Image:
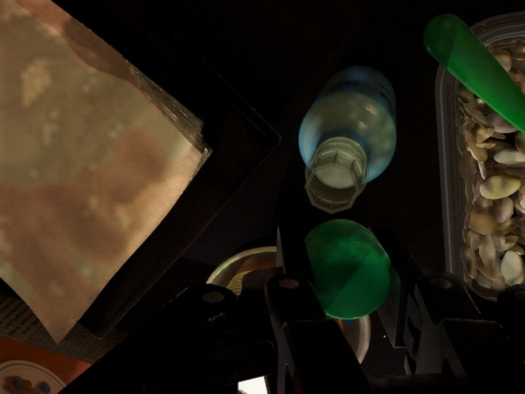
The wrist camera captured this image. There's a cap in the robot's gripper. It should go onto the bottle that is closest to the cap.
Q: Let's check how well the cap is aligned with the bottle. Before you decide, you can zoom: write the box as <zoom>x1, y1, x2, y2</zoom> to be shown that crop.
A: <zoom>250, 120, 460, 330</zoom>
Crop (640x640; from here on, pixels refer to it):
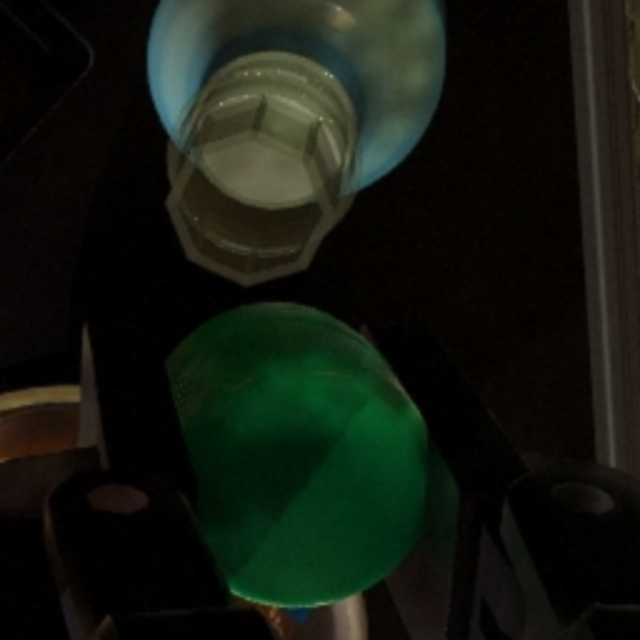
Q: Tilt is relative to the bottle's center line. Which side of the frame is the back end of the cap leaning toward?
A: Right
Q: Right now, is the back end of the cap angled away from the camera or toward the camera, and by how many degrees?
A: Toward the camera, 11 degrees
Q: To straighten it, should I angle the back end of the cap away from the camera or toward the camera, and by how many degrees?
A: Away from the camera, 11 degrees
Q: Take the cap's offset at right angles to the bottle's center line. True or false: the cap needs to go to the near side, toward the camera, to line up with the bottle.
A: True
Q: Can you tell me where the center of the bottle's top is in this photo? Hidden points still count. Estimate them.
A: (249, 209)
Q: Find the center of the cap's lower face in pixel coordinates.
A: (268, 418)
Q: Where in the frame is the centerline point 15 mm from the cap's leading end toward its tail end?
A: (297, 474)
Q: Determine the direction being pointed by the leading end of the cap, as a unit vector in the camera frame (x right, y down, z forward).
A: [-0.04, -0.24, 0.97]
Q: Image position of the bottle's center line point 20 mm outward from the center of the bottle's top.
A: (230, 272)
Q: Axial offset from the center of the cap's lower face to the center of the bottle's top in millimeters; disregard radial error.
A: 38 mm
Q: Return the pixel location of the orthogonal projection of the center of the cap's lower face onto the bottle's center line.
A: (209, 342)
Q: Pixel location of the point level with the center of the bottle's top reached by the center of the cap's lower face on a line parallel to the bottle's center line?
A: (297, 273)
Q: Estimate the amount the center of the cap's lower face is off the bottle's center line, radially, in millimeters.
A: 10 mm
